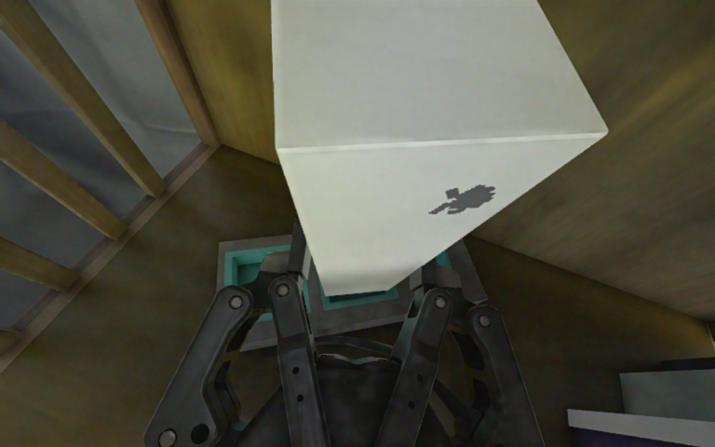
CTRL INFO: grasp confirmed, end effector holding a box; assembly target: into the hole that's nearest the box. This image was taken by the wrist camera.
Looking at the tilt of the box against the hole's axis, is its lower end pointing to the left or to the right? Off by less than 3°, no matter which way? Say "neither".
neither

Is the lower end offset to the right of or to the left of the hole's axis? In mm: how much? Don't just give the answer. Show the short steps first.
Lower end at (353, 262), hole at (354, 268)
Gap along the axis ≈ 10.6 mm
Pushed straight in, it lands at (352, 267)
Its miss has a component of 2.8 px to the left
Scale that way ≈ 1.27 px/mm
Offset = 2.8 / 1.27 = 2.2 mm
So: 2.2 mm left

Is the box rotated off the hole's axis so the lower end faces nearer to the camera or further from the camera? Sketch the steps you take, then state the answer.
Lower end at (353, 262)
50 mm back along its center line: (358, 243)
If it were straight, that would be at (362, 230)
The difference has a component of 13.2 px nearer to the camera
At about 1.48 px/mm, that's 13.2 / 1.48 = 8.9 mm
Its back end leans asin(8.9 / 50) = 10° that way, so its lower end points further from the camera
So: Further

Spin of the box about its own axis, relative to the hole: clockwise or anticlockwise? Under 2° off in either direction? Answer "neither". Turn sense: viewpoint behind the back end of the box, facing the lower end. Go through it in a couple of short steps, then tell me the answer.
Across its lower end, its midline runs from (321, 265) to (384, 259)
Matched to the hole, that would run from (322, 267) to (384, 257)
So it's rolled about 4° clockwise
So: Clockwise

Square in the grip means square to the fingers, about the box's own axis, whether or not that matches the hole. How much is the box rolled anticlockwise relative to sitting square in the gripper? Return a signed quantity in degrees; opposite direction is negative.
10
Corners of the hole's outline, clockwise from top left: (320, 246), (377, 239), (391, 292), (328, 303)
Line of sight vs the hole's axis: 22°
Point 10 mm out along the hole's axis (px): (356, 264)
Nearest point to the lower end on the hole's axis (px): (356, 263)
